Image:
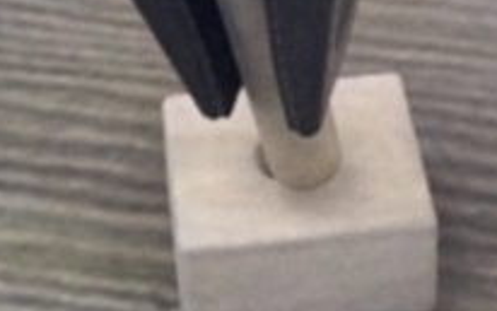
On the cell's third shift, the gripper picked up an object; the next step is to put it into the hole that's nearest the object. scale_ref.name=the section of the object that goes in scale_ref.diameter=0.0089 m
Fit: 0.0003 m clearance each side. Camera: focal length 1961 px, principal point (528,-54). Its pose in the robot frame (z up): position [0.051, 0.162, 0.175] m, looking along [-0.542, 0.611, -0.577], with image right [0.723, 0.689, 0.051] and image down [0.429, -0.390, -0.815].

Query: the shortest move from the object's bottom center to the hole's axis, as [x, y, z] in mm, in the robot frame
[-3.9, 1.7, 0.0]
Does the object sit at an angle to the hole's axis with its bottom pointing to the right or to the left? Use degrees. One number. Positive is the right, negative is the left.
+7
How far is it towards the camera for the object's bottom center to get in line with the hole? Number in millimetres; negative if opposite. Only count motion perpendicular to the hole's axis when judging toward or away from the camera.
-4.1
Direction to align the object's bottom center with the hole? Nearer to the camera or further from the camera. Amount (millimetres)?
further, 4.1 mm
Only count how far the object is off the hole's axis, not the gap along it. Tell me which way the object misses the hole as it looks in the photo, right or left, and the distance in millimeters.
Right, 1.2 millimeters
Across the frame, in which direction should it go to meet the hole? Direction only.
left
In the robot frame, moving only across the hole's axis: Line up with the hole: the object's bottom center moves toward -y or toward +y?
+y
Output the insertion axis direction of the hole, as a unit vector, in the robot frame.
[0.00, 0.00, -1.00]
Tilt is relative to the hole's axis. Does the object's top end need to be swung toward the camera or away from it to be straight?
The top end needs to be swung away from the camera.
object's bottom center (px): (306,159)
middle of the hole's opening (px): (296,153)
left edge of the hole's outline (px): (255,154)
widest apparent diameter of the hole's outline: 81 px
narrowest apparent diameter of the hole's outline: 53 px
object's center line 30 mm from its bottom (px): (269,29)
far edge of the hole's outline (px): (295,126)
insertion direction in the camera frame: [-0.05, 0.81, 0.58]
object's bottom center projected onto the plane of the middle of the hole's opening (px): (306,175)
